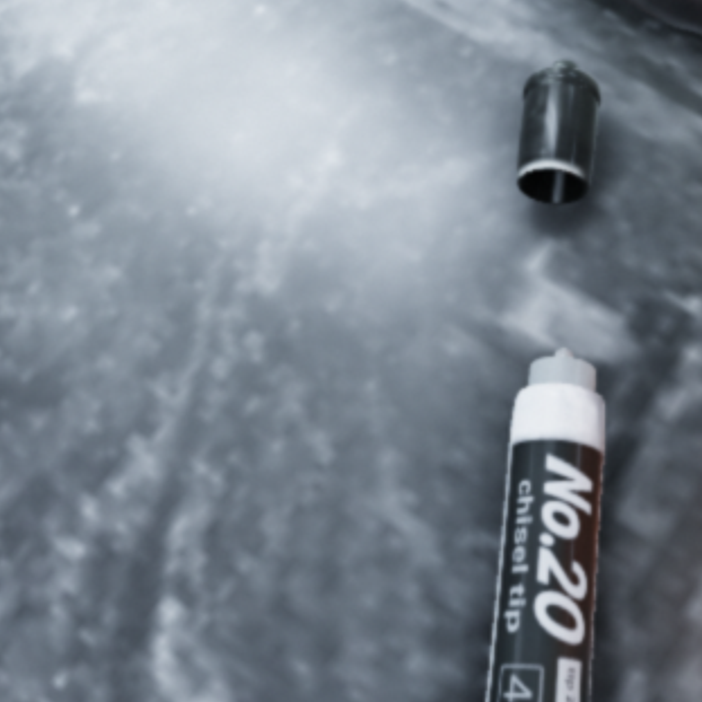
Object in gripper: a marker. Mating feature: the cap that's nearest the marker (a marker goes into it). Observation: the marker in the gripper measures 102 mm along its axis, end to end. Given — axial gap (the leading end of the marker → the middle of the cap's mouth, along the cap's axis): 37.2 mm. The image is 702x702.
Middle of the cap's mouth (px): (552, 186)
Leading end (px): (564, 349)
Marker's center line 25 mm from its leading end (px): (555, 473)
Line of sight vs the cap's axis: 59°
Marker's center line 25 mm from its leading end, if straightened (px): (553, 473)
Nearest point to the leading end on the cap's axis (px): (536, 351)
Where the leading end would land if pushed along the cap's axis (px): (578, 183)
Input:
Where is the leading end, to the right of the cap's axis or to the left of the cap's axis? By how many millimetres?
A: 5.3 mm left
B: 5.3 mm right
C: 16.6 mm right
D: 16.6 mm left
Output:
B
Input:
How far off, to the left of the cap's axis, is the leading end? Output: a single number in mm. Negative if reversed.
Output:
-5.3
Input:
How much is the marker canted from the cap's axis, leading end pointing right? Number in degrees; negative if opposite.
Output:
0
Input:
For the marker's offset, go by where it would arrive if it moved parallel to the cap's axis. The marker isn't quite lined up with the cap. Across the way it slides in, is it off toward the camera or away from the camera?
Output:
toward
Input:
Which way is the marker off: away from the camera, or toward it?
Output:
toward
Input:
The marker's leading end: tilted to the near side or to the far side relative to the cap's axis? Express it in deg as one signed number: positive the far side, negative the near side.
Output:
1
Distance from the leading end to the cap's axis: 5.8 mm
